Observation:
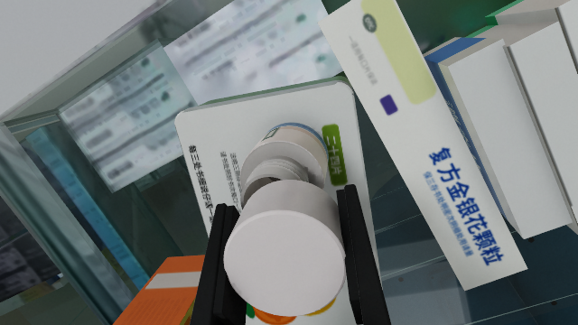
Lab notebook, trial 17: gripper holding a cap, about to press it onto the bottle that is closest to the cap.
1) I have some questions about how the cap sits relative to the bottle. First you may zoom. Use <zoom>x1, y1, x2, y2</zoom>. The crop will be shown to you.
<zoom>170, 100, 390, 320</zoom>
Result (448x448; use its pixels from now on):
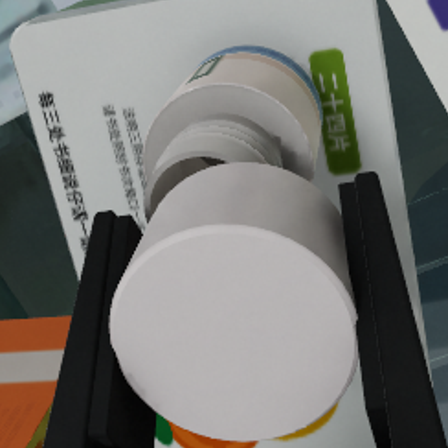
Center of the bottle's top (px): [206, 211]
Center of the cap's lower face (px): [248, 259]
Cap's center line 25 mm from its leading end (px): [233, 336]
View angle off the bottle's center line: 28°
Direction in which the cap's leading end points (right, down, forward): [0.10, -0.32, 0.94]
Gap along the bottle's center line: 8.0 mm
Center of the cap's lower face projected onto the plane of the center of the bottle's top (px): [254, 239]
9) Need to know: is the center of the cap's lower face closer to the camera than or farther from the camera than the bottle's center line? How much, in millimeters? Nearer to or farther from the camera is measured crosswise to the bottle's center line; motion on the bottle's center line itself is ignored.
Farther, 2.2 mm
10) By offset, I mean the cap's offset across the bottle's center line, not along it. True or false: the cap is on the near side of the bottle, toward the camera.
False
